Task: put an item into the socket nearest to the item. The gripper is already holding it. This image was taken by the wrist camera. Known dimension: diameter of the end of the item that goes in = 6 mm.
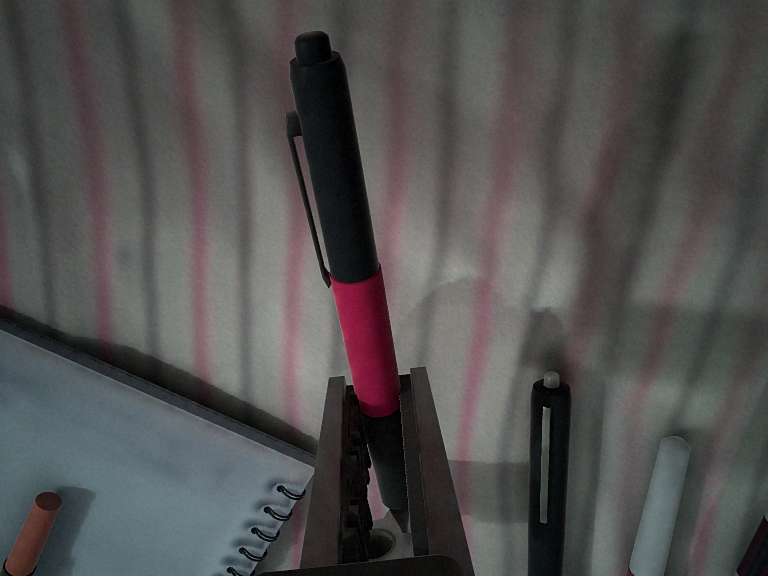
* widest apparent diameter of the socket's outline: 40 px
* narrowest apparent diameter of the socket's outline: 27 px
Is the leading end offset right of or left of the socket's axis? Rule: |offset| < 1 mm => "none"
right
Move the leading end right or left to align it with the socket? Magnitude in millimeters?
left, 9.5 mm
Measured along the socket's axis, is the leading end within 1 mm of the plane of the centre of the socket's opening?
yes
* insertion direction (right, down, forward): [0.17, 0.92, 0.34]
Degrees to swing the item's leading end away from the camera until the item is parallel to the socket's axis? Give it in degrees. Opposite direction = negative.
-16
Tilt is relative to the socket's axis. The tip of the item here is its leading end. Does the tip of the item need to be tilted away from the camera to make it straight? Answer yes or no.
no
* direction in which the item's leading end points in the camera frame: [0.13, 0.80, 0.58]
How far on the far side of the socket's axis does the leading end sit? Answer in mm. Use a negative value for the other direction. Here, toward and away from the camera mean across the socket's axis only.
2.0
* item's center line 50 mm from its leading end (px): [381, 409]
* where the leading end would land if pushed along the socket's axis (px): [405, 531]
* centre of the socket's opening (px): [373, 544]
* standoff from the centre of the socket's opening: 0.7 mm
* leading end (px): [404, 529]
